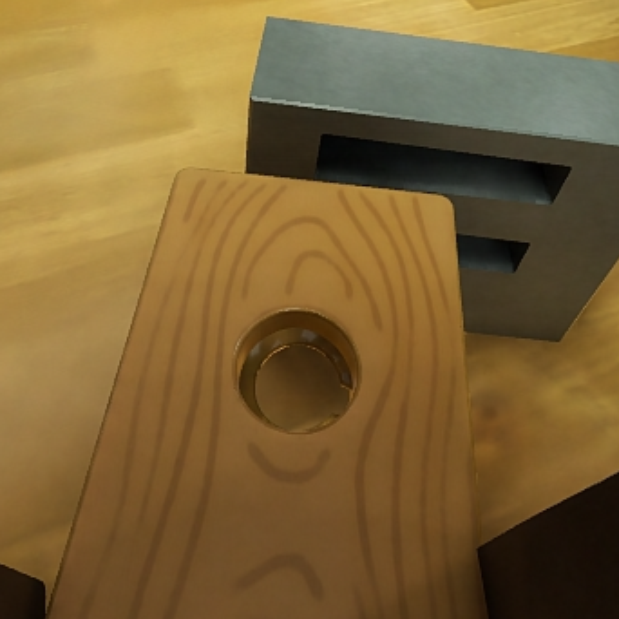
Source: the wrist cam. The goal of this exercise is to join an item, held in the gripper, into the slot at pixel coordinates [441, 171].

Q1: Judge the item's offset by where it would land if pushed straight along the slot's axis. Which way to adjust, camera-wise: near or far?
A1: Far.
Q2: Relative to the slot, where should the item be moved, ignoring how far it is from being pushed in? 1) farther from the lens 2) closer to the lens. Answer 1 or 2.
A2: 1
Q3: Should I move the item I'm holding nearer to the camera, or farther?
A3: I should move it farther.
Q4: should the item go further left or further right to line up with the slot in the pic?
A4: further right
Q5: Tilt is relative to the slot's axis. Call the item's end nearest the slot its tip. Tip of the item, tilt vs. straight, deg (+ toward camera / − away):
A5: 3°
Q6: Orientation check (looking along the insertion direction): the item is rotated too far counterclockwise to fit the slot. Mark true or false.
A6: True
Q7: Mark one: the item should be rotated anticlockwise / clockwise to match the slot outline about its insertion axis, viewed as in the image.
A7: clockwise
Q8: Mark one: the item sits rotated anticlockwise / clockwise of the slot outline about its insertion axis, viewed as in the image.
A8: anticlockwise
